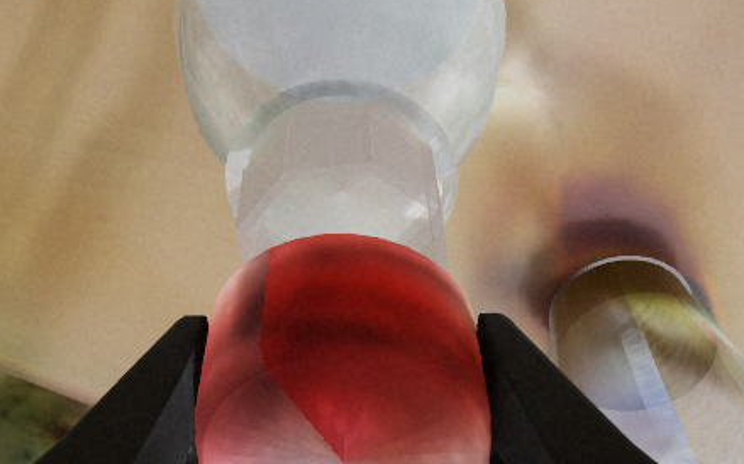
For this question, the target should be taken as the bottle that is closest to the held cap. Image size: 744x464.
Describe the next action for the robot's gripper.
Shift the held cap 7.1 mm toward the camera. Then guide it straight on.
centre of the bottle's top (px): (342, 251)
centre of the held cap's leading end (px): (342, 342)
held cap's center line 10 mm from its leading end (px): (343, 407)
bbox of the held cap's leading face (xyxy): [208, 233, 476, 437]
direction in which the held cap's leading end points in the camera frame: [0.01, -0.46, 0.89]
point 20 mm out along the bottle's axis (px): (344, 372)
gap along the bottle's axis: 8.1 mm
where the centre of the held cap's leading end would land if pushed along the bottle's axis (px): (341, 296)
